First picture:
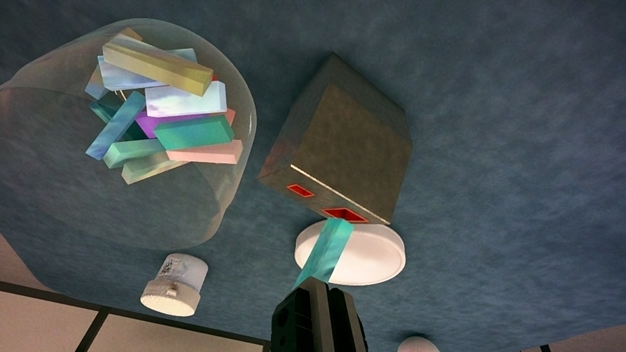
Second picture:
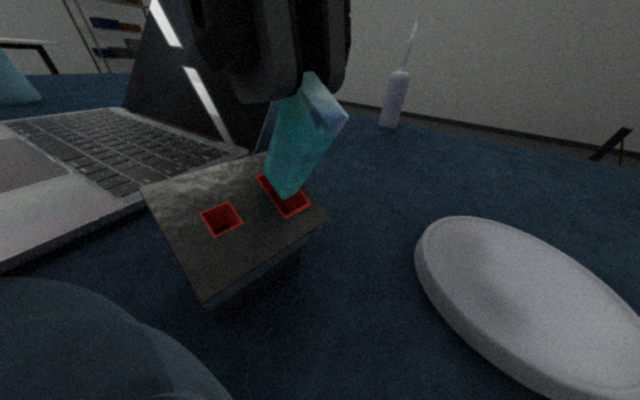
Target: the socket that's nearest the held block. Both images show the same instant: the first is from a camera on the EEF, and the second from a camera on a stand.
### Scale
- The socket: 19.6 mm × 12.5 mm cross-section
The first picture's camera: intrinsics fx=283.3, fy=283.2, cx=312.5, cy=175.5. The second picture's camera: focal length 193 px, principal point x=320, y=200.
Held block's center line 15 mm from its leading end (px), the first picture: x=327, y=250
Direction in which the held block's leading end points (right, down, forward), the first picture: [0.46, -0.84, 0.28]
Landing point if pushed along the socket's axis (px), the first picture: x=344, y=213
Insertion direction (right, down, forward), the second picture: [-0.38, 0.49, 0.79]

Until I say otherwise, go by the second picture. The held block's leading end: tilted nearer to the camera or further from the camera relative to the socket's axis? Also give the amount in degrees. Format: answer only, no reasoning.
6° further

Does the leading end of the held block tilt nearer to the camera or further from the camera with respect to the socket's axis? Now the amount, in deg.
6° further
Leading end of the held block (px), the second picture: x=279, y=182

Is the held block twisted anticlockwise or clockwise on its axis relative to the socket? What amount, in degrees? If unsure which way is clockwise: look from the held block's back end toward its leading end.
3° anticlockwise
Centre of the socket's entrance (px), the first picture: x=343, y=215
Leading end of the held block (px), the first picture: x=341, y=221

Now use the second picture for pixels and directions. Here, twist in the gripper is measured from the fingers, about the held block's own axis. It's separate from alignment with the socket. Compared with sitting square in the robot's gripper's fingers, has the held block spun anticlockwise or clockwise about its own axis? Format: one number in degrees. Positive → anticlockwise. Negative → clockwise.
6
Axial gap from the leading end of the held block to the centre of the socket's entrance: 3.8 mm
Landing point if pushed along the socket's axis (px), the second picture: x=277, y=187
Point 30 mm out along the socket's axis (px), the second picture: x=307, y=137
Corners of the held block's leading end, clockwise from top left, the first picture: x=328, y=216, x=343, y=218, x=355, y=226, x=339, y=223
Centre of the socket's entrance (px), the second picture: x=283, y=190
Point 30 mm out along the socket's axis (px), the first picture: x=321, y=275
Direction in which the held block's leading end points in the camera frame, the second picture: [-0.39, 0.38, 0.84]

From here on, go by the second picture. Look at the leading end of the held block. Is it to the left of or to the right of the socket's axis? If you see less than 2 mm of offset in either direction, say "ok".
Left

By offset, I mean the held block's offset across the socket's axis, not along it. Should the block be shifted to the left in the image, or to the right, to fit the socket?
It should be shifted to the right.
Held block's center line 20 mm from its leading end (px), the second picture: x=293, y=153

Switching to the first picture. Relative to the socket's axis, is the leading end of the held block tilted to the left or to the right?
Right

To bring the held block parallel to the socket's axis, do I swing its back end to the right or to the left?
Right
